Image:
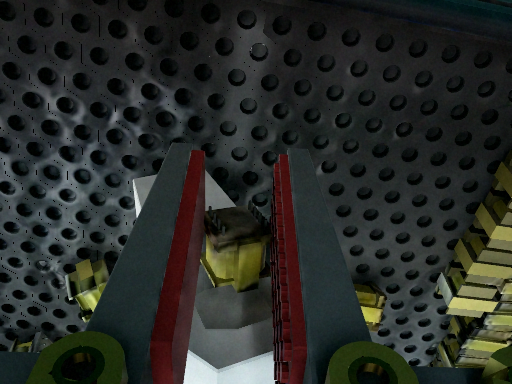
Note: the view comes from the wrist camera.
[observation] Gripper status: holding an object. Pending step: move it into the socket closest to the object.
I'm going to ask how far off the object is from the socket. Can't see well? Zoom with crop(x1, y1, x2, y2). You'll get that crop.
crop(140, 194, 330, 384)
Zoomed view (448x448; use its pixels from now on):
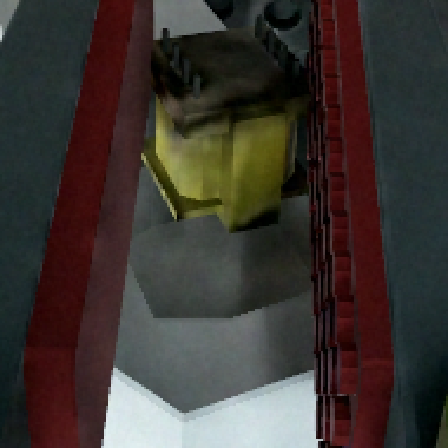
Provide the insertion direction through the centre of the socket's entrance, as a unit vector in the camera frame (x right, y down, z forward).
[-0.05, 0.82, 0.57]
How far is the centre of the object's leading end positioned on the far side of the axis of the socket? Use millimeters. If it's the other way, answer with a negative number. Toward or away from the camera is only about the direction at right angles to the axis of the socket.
5
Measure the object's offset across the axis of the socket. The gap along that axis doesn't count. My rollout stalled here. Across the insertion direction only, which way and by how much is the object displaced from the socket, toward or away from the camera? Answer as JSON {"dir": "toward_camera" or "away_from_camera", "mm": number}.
{"dir": "away_from_camera", "mm": 5}
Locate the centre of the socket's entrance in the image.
[220, 225]
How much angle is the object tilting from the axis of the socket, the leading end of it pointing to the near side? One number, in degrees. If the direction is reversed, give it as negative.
8
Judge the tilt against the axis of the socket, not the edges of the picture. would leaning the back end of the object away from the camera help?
no
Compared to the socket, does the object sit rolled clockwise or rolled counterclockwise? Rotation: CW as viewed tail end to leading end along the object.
clockwise
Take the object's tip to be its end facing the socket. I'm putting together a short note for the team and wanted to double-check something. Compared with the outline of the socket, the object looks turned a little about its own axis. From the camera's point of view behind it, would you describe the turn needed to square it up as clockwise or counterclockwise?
Counterclockwise
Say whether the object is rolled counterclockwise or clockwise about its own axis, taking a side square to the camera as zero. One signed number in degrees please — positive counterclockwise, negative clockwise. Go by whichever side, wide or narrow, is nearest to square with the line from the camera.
22
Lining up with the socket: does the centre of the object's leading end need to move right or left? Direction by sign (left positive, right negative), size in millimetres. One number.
0
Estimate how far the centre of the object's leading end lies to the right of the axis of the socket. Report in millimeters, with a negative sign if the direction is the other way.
0
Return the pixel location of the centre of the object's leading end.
[223, 179]
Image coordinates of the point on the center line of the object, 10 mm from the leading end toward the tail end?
[227, 99]
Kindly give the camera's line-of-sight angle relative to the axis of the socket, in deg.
44
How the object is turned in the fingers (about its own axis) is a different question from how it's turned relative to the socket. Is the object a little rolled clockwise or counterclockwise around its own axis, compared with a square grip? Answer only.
counterclockwise
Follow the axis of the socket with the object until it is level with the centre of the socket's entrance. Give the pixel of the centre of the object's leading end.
[222, 188]
